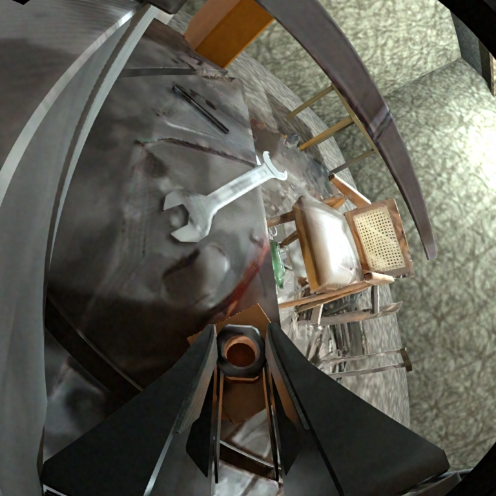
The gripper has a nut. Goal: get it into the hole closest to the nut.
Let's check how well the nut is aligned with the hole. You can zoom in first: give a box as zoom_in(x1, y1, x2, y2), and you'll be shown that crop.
zoom_in(180, 300, 290, 410)
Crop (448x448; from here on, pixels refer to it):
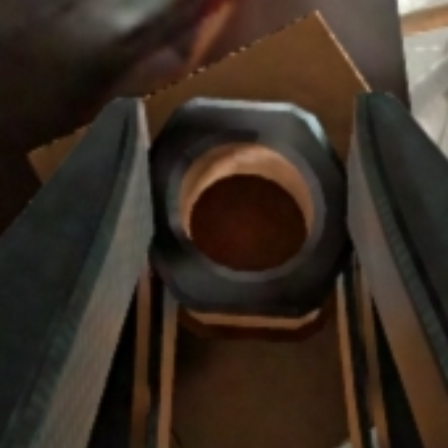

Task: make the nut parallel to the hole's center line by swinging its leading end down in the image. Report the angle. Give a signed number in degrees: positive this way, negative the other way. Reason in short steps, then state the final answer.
Leading end at [248, 231]
10 mm back along its center line: [246, 214]
If it were straight, that would be at [246, 210]
The difference has a component of 4.8 px down in the image
At about 9.77 px/mm, that's 4.8 / 9.77 = 0.5 mm
Its rear end leans asin(0.5 / 10) = 3° that way, so its leading end points up in the image
Answer: 3

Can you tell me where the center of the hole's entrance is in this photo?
[249, 237]

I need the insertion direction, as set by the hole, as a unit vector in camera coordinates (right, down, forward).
[-0.01, 0.62, 0.79]

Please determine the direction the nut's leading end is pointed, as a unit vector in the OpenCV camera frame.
[-0.01, 0.58, 0.82]

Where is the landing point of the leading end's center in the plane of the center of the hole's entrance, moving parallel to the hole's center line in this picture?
[248, 233]
